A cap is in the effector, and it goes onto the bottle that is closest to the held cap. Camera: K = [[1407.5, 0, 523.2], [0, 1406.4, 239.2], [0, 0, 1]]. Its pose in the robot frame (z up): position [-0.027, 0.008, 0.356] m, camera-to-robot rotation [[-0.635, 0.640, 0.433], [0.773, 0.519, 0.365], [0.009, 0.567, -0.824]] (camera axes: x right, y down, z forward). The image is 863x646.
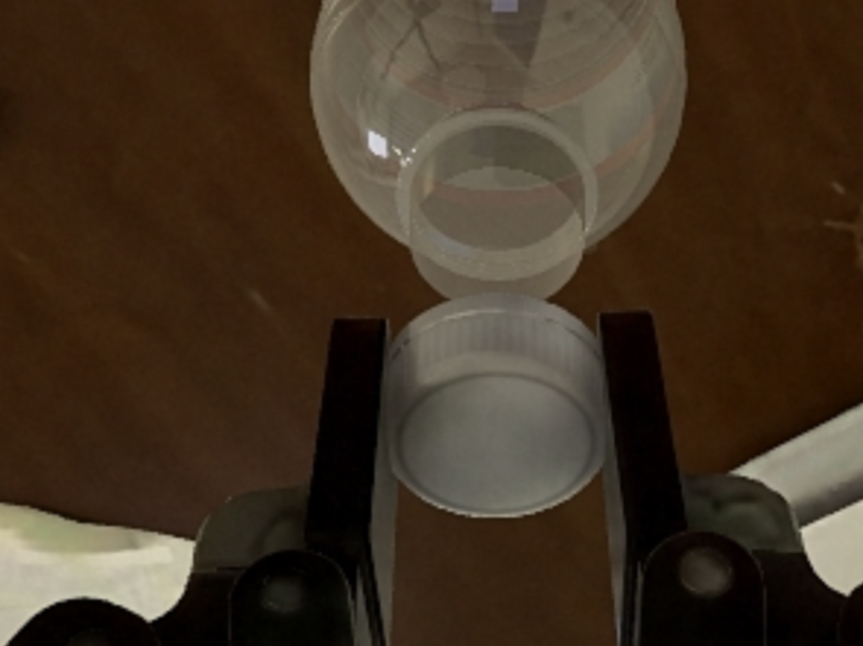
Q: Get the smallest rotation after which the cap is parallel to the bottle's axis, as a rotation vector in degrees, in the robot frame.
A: [2, -2, 0]

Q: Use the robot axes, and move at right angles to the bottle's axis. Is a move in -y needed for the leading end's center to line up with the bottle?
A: Yes

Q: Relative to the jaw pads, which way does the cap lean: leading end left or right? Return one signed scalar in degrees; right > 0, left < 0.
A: 0

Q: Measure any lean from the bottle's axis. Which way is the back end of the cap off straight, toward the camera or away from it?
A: Away from the camera, by 3°.

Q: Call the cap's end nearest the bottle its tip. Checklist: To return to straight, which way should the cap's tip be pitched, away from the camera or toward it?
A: The tip should be pitched 3° away from the camera.

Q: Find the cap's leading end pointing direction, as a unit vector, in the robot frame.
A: [-0.03, -0.04, -1.00]

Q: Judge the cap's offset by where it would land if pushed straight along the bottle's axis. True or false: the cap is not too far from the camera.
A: False

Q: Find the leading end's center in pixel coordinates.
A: (495, 379)

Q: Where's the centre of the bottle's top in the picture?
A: (497, 241)

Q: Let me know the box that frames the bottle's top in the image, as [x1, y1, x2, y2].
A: [408, 166, 585, 311]

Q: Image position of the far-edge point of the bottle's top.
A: (496, 312)

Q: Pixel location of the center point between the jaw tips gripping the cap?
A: (495, 364)

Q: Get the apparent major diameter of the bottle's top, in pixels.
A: 177 px

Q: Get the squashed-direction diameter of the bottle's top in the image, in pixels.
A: 144 px

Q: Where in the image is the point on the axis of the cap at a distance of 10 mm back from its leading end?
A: (496, 435)

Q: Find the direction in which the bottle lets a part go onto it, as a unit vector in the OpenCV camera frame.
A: [-0.01, -0.57, 0.82]

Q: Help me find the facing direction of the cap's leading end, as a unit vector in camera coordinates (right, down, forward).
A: [-0.02, -0.60, 0.80]

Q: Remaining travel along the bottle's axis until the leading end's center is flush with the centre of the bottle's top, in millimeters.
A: 25 mm

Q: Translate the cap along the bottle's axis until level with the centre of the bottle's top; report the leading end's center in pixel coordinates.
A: (497, 265)
